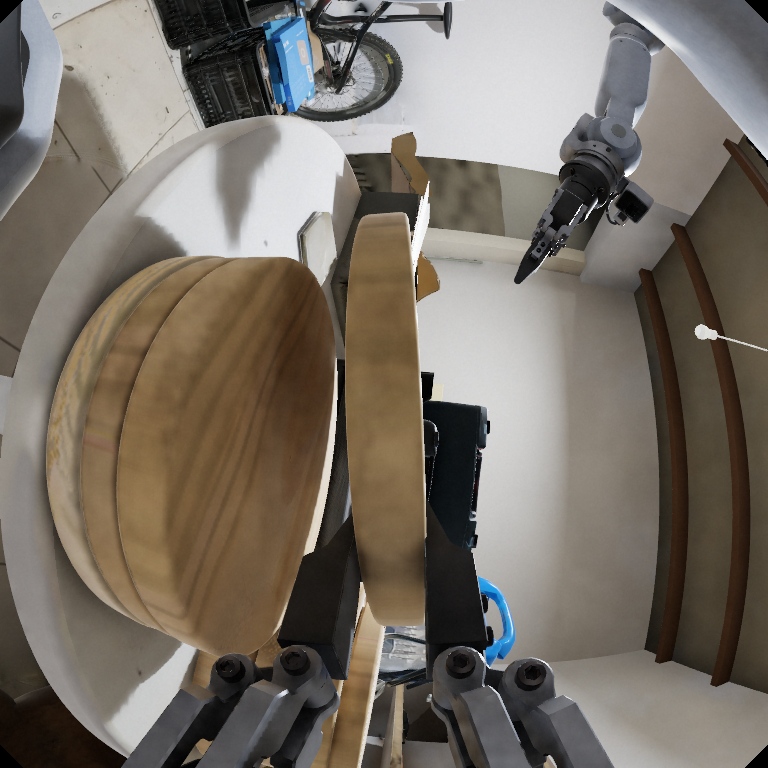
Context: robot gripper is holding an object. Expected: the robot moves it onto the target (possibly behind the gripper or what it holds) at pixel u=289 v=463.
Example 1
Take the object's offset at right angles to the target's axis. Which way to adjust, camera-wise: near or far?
Near.

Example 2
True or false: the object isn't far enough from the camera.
False

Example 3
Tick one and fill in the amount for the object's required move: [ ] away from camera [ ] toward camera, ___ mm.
Toward camera, 8.9 mm

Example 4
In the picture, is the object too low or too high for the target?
It's too high in the picture.

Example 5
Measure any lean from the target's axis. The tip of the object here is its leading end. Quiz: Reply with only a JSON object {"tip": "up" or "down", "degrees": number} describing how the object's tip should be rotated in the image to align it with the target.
{"tip": "up", "degrees": 9.0}

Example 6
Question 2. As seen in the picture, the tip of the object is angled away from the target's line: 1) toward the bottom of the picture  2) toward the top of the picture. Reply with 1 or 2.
1

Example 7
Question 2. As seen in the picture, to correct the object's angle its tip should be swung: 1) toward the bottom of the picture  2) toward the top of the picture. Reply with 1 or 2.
2
